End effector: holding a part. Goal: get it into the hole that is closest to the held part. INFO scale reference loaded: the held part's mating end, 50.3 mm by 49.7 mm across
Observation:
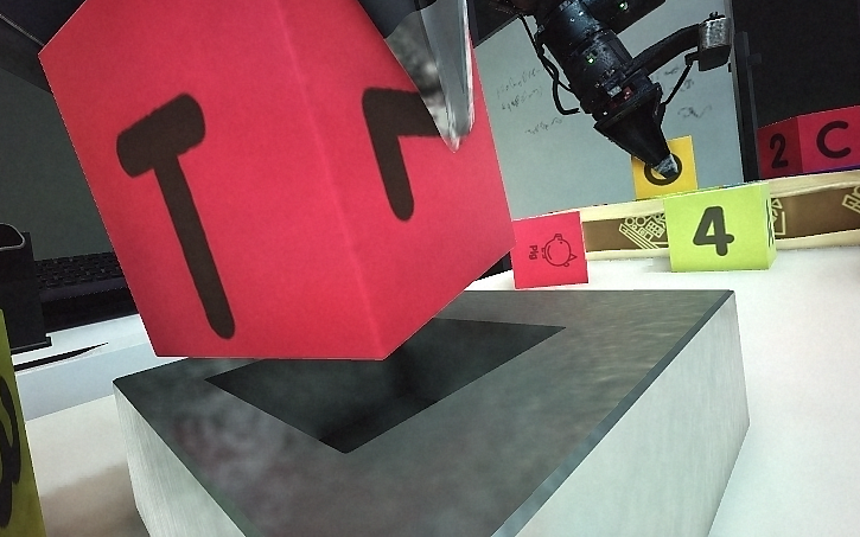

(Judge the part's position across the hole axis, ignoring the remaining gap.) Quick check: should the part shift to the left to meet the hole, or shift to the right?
It should shift to the right.
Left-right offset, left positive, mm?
3.7 mm
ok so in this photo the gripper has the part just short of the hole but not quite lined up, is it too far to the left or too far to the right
too far to the left
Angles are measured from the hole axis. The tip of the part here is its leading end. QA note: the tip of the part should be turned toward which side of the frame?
Left
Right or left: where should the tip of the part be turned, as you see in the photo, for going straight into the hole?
left
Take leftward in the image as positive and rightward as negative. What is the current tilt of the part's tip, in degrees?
-6.8°
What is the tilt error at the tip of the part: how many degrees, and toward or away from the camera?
5.4° away from the camera
